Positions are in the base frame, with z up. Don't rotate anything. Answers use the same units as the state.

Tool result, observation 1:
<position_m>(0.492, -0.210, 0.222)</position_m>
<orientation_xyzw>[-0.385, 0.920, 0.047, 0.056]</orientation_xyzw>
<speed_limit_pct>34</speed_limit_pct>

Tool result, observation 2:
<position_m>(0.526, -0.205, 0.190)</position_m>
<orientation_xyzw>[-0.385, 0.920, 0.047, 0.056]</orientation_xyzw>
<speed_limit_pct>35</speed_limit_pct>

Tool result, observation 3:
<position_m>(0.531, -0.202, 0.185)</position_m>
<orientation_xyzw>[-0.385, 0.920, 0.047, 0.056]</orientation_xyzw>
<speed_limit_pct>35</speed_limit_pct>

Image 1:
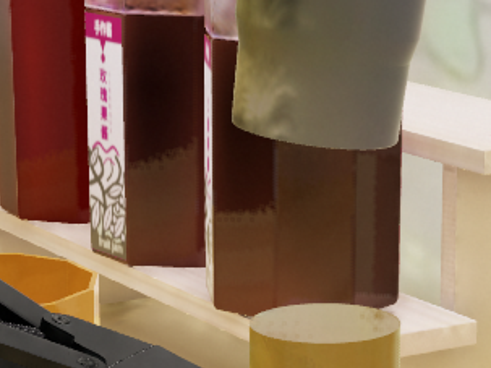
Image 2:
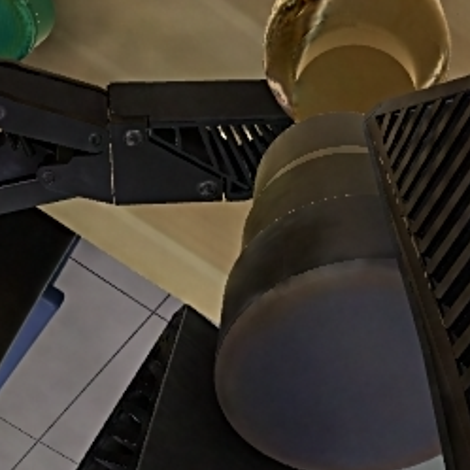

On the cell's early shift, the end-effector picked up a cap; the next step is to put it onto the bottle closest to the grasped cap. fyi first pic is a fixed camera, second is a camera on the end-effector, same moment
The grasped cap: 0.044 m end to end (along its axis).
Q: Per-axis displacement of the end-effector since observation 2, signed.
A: (0.005, 0.003, -0.005)
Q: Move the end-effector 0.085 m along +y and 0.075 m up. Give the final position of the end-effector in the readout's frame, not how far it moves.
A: (0.531, -0.117, 0.260)
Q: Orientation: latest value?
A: [-0.385, 0.920, 0.047, 0.056]
